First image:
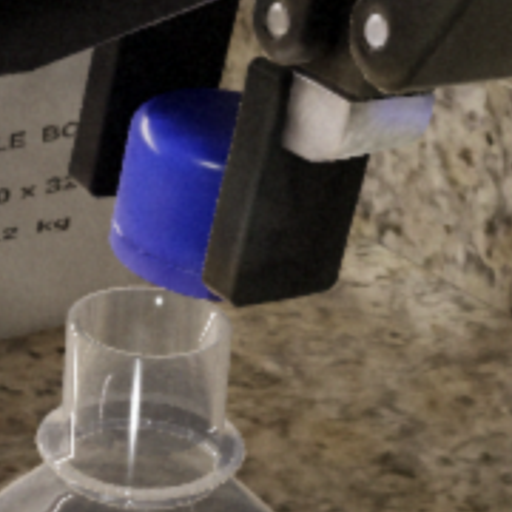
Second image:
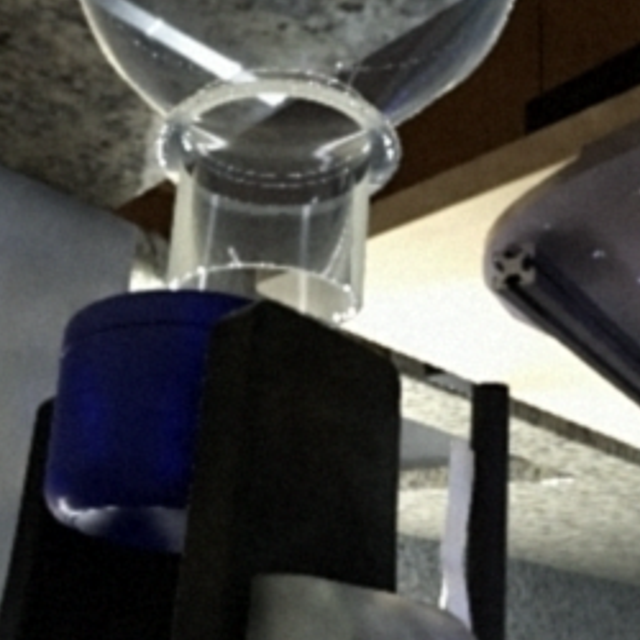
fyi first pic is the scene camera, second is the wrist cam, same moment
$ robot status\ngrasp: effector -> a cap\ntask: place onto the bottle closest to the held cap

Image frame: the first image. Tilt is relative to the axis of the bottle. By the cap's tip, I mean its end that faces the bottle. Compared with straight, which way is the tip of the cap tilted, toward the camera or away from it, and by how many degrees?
Away from the camera, 2°
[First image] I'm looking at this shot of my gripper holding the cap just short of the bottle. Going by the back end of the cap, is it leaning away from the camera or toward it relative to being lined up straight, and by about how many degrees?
Toward the camera, 2°
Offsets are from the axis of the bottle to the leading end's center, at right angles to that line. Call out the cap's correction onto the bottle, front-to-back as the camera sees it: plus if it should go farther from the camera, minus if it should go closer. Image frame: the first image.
-7 mm
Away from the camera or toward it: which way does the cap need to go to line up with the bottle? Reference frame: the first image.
toward
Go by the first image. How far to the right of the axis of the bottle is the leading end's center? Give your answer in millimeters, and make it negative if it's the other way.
8
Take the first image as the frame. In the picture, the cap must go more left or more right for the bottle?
More left
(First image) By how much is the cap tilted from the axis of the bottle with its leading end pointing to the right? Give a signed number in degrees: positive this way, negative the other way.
-5
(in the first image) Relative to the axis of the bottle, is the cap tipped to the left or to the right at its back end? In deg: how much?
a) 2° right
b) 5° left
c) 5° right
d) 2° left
c
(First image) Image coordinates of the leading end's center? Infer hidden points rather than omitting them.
[207, 253]
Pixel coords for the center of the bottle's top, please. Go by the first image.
[149, 322]
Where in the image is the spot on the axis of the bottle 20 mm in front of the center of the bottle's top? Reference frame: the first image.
[159, 201]
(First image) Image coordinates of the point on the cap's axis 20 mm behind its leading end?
[230, 136]
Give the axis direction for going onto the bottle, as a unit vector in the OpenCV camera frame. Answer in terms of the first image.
[-0.08, 0.90, 0.44]
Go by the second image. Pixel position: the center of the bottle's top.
[263, 301]
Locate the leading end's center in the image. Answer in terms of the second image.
[191, 348]
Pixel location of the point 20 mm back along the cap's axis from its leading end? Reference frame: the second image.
[177, 512]
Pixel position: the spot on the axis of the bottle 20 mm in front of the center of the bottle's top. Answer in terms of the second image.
[251, 453]
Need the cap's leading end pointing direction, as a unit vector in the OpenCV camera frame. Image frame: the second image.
[0.09, -0.93, 0.36]
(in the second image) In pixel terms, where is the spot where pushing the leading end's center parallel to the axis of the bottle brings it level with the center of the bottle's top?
[198, 277]
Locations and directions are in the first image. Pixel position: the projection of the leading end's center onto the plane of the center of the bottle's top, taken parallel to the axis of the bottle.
[203, 307]
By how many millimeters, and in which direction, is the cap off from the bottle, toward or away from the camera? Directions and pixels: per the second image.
6 mm toward the camera
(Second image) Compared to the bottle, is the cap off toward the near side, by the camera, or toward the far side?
Toward the near side, 6 mm.
